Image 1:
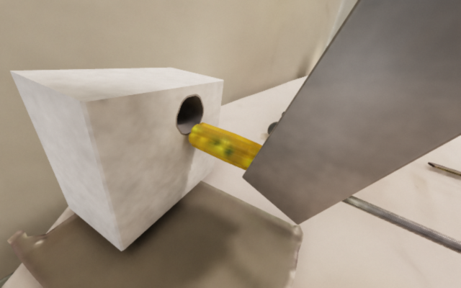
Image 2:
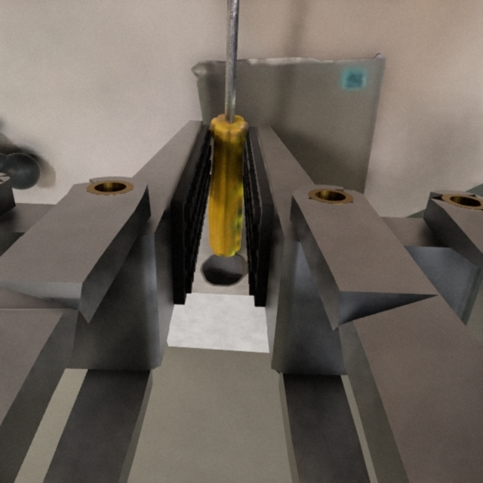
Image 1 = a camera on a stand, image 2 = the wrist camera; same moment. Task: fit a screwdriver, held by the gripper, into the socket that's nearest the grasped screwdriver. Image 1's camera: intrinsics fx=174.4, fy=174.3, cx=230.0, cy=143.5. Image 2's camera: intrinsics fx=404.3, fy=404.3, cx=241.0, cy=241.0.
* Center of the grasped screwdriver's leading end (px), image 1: x=196, y=134
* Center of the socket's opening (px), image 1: x=191, y=116
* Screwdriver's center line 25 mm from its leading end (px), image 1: x=240, y=153
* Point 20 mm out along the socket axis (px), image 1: x=230, y=129
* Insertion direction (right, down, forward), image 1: [-0.88, -0.33, 0.35]
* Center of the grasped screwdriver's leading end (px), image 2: x=224, y=248
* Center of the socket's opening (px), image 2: x=224, y=268
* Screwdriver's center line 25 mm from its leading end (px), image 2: x=226, y=202
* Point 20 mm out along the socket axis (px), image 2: x=219, y=230
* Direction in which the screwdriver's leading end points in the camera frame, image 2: [-0.05, 0.69, 0.72]
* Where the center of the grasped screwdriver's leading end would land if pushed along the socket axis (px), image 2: x=225, y=252
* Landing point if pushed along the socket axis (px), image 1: x=191, y=132
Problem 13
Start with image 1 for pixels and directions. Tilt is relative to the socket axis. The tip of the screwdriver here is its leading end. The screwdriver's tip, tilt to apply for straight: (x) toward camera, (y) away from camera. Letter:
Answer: x
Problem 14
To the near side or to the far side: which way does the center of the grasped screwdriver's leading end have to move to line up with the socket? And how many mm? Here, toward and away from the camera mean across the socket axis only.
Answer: 5.0 mm to the near side
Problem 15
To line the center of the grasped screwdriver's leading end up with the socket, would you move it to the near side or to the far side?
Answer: Near side
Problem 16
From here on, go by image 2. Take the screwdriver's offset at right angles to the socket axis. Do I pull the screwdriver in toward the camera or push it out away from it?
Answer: Pull it in toward the camera, 8.6 mm.
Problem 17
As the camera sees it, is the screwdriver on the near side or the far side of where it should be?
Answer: the far side
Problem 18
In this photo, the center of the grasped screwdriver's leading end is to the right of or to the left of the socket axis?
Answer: Right
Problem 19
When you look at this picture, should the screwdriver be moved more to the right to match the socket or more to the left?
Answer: left
